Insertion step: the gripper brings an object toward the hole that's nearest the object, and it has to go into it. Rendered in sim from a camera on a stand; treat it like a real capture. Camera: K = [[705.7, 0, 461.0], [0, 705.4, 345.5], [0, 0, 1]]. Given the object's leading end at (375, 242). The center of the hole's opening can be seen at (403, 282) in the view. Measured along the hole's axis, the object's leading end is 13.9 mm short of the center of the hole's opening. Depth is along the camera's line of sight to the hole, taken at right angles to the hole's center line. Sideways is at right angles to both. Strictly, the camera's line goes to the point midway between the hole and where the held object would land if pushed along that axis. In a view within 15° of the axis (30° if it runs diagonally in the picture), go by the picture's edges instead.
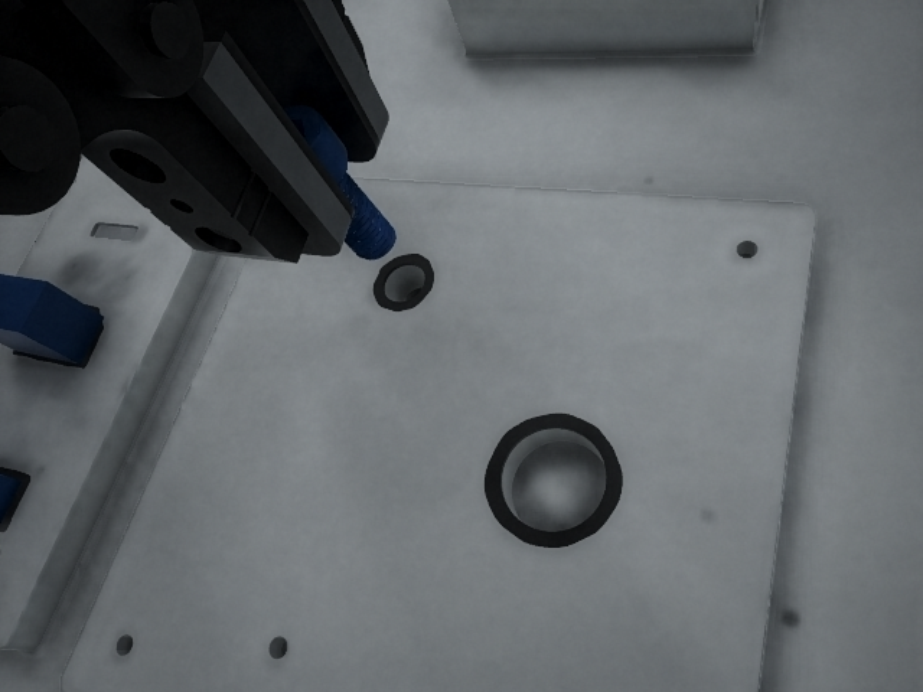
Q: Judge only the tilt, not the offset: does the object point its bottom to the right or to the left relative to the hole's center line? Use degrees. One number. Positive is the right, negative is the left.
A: 3.5
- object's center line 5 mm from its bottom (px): (362, 226)
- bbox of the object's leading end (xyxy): [355, 222, 396, 261]
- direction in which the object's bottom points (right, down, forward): [0.37, 0.42, 0.83]
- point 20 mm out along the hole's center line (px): (361, 224)
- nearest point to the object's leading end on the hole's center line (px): (375, 243)
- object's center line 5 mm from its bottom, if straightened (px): (364, 226)
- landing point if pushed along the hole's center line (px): (403, 280)
